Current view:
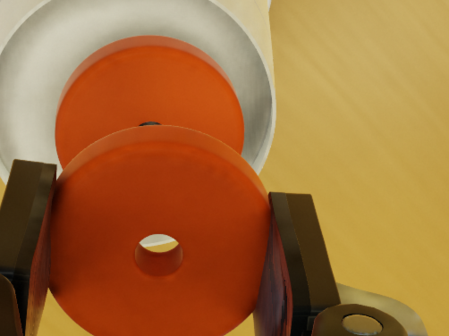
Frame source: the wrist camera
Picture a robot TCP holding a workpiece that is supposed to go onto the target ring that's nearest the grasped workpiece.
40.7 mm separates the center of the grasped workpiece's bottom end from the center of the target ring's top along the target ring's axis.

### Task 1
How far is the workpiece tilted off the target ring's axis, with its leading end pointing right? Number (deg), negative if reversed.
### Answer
+3
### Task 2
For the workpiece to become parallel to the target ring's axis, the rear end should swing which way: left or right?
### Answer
Right
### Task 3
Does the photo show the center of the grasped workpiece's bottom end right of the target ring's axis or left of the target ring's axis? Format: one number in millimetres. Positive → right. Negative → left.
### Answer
0
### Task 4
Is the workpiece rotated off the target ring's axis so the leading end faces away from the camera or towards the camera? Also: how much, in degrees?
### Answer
Away, 1 degree
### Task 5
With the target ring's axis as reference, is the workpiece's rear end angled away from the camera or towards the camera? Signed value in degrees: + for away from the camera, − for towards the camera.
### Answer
-1
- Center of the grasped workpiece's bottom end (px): [159, 227]
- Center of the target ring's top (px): [150, 140]
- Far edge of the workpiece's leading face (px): [170, 324]
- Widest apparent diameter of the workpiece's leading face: 228 px
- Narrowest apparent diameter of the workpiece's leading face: 202 px
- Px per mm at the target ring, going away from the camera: 4.7
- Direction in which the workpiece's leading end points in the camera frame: [-0.03, -0.45, 0.89]
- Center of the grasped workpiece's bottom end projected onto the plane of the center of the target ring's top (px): [148, 131]
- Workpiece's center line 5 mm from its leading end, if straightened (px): [160, 242]
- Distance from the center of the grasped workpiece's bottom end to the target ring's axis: 2 mm
